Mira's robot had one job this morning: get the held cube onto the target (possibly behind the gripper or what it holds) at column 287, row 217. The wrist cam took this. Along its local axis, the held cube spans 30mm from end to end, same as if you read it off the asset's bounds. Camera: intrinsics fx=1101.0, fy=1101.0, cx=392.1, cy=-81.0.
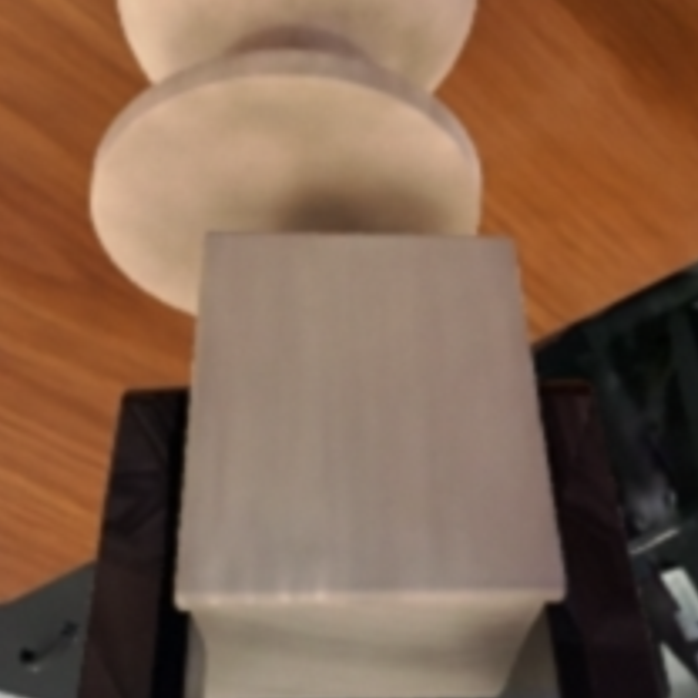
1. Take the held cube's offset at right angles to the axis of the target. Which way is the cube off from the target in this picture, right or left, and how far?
Right, 6.3 mm
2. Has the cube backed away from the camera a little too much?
Yes
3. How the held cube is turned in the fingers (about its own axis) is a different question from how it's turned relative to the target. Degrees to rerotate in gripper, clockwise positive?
-3°
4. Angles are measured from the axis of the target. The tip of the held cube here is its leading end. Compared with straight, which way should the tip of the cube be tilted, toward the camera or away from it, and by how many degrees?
Away from the camera, 7°
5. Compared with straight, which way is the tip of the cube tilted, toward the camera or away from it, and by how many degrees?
Toward the camera, 7°
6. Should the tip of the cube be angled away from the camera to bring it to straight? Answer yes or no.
yes
